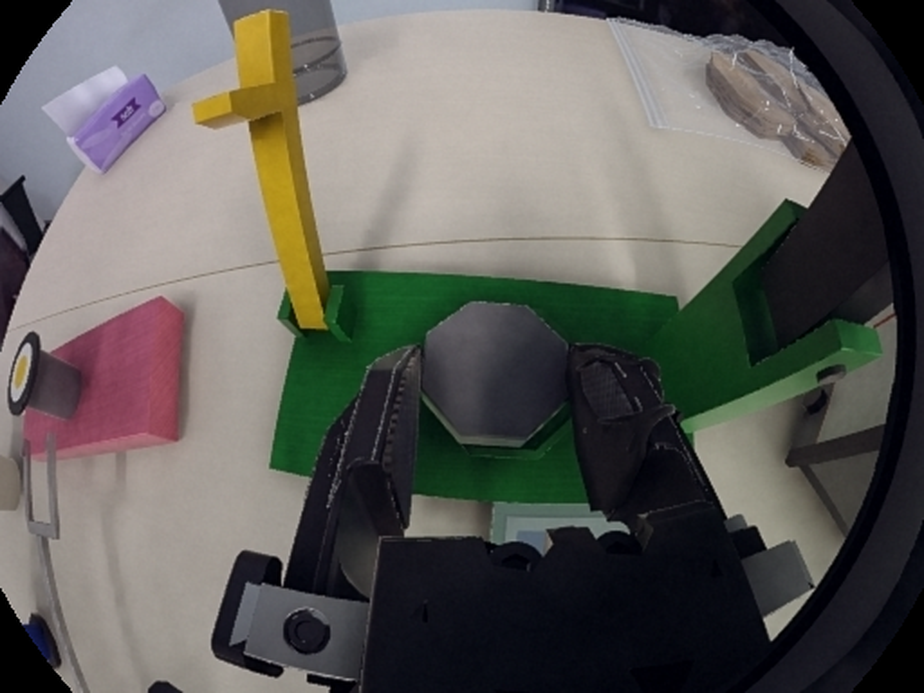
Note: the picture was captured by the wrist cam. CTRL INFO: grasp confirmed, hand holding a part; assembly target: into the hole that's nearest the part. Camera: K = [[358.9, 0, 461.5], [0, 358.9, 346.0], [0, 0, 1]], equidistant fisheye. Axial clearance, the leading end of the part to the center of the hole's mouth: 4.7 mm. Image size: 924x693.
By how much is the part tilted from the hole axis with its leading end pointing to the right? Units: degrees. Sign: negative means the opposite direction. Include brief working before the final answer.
Leading end at (493, 379)
10 mm back along its center line: (496, 366)
If it were straight, that would be at (495, 369)
The difference has a component of 0.1 px to the right
At about 3.35 px/mm, that's 0.1 / 3.35 = 0.0 mm
Its top leans asin(0.0 / 10) = 0° that way
Answer: 0

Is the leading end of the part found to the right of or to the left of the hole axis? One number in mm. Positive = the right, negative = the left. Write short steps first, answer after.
Leading end at (493, 379), hole at (508, 377)
Gap along the axis ≈ 4.7 mm
Pushed straight in, it lands at (492, 382)
Its miss has a component of 14.1 px to the left
Scale that way ≈ 2.96 px/mm
Offset = 14.1 / 2.96 = 4.8 mm
Answer: -4.8

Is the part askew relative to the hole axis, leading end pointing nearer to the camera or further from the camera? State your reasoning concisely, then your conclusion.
If it were straight, the part would be seen about 17° from end-on
It's seen about 22° from end-on
Its top leans 22 - 17 = 5° further from the camera, so its leading end points nearer to the camera
Answer: Nearer

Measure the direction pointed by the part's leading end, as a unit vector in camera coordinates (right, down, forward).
[-0.01, 0.45, 0.90]
